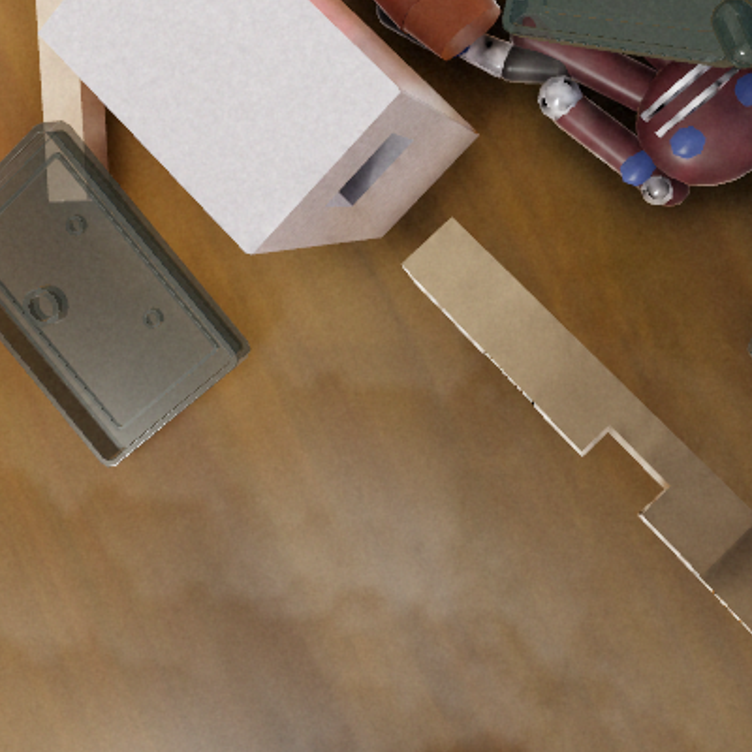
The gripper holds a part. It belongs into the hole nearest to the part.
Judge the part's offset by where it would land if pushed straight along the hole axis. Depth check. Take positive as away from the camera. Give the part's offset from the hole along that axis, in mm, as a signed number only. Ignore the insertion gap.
-6
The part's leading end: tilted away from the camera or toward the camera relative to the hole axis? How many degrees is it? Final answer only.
13° away
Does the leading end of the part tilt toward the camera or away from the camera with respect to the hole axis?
Away
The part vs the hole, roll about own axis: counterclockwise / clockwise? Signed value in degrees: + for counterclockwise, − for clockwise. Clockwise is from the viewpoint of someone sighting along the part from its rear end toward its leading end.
-15
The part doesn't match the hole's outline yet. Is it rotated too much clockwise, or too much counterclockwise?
It's rotated too much clockwise.
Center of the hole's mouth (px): (371, 171)
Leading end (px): (432, 250)
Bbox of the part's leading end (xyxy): [401, 216, 461, 281]
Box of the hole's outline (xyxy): [324, 132, 413, 206]
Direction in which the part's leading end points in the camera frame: [-0.65, -0.67, 0.36]
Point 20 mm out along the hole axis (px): (468, 269)
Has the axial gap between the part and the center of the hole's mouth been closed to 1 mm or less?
No
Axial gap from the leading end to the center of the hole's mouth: 15 mm
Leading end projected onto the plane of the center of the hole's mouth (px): (356, 173)
